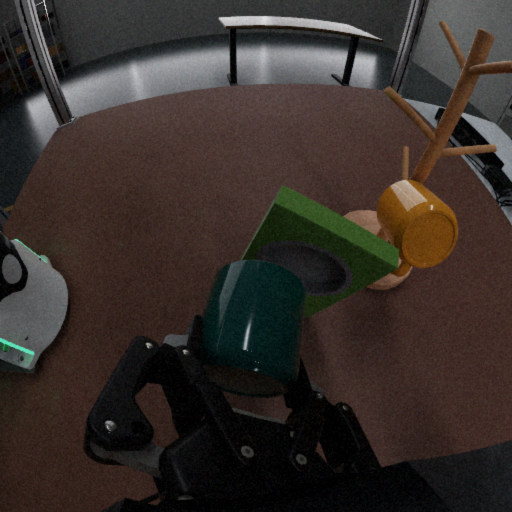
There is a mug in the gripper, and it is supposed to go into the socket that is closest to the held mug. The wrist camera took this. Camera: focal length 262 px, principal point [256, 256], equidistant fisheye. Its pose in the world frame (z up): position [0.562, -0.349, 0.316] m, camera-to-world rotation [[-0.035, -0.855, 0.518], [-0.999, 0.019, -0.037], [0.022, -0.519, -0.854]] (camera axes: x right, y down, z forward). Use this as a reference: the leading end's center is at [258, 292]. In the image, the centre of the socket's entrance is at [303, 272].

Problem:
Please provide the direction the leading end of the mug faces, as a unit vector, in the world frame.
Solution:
[0.95, -0.21, -0.24]

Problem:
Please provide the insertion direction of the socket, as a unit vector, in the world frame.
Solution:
[0.93, -0.36, 0.00]

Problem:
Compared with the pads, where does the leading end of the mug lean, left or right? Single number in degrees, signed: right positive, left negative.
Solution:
0

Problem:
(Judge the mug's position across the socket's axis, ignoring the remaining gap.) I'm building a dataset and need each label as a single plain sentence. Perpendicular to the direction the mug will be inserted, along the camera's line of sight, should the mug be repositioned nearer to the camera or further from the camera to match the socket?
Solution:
It should be repositioned further from the camera.

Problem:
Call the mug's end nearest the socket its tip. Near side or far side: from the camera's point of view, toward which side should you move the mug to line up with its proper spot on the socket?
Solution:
Far side

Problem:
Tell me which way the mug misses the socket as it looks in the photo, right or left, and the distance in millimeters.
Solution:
Left, 29 millimeters

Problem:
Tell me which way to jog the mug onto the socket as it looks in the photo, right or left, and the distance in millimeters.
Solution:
Right, 29 millimeters

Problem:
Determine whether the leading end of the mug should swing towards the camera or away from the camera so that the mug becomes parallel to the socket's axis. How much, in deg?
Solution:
14 deg towards

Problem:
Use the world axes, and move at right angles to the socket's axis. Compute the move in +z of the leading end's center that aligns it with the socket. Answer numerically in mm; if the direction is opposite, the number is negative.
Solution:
-15

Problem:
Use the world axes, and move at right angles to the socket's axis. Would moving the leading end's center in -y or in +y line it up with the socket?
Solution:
-y

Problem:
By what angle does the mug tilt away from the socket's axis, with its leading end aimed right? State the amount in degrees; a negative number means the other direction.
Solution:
-8

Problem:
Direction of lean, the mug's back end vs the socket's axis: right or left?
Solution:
right

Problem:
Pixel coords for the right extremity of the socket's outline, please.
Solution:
[343, 285]

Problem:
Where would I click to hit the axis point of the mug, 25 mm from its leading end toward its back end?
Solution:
[253, 319]

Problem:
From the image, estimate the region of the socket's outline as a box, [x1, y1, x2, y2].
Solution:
[262, 244, 346, 293]

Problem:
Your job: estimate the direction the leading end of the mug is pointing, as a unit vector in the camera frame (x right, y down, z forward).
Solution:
[0.17, -0.69, 0.70]

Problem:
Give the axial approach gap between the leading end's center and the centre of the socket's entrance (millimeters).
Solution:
37

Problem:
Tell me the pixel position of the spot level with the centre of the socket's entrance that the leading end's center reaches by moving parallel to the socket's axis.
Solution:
[273, 253]

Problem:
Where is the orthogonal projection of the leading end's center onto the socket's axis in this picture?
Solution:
[291, 310]
